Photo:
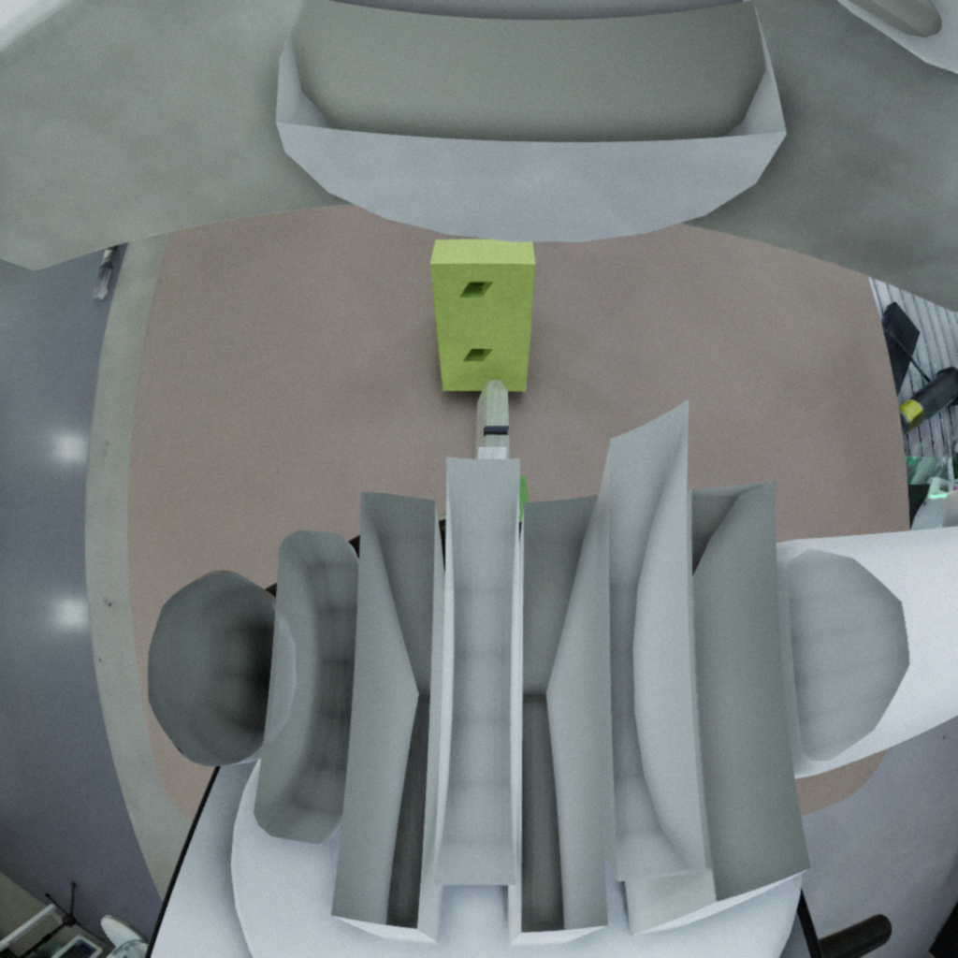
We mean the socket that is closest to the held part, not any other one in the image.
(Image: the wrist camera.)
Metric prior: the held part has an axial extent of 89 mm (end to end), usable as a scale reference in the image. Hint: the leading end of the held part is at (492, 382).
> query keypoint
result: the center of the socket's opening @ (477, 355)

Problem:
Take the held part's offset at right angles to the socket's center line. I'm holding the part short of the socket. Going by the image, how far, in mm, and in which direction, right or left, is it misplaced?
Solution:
8.3 mm, right
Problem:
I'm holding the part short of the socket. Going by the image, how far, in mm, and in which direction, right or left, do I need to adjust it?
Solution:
8.3 mm, left
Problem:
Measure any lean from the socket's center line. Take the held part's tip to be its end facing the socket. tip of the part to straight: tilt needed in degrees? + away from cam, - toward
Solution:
-7°
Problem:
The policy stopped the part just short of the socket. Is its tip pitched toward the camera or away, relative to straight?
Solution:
Its tip is pitched away from the camera.
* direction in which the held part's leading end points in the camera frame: [0.03, -0.75, 0.66]
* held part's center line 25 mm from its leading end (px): (492, 413)
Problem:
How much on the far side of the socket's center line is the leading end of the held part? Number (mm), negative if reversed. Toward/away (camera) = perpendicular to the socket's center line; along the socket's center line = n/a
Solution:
8.9
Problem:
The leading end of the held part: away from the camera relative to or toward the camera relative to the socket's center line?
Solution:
away
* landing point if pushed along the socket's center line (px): (492, 368)
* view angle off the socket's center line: 40°
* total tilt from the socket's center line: 7°
